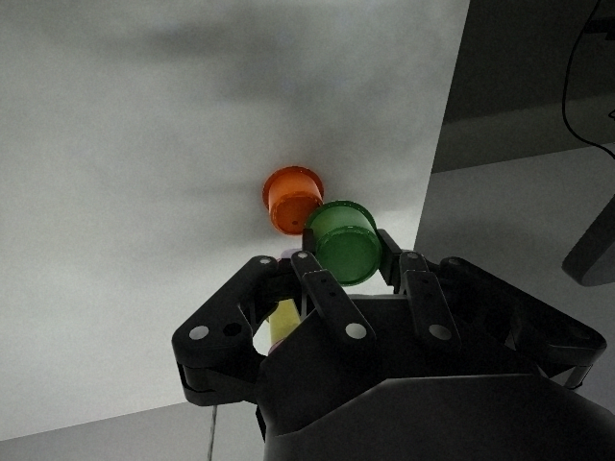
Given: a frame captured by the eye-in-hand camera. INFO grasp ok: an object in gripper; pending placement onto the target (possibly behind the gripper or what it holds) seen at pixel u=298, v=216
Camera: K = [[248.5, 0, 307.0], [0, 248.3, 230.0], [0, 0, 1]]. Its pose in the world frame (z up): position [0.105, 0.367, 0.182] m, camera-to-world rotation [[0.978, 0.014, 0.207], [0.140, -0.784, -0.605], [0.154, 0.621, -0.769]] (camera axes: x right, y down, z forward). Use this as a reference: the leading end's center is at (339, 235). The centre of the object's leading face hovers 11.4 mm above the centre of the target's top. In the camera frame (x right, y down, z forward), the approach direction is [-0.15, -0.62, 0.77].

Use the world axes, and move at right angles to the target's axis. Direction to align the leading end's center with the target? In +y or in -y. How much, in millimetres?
+y, 7.7 mm
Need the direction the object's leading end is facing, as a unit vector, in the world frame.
[0.16, -0.26, -0.95]
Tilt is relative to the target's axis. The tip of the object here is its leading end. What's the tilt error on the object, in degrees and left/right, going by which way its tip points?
3° right
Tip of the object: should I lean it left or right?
Left.
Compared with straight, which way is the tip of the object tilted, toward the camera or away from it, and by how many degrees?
Away from the camera, 17°
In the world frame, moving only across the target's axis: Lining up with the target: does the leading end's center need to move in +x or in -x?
-x
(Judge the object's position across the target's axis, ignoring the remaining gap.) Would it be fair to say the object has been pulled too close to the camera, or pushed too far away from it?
pushed
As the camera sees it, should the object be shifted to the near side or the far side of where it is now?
the near side
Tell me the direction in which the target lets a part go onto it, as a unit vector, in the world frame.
[0.00, 0.00, -1.00]
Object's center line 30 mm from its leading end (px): (346, 254)
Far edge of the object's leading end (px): (347, 265)
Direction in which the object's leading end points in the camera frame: [-0.03, -0.39, 0.92]
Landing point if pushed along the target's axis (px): (335, 225)
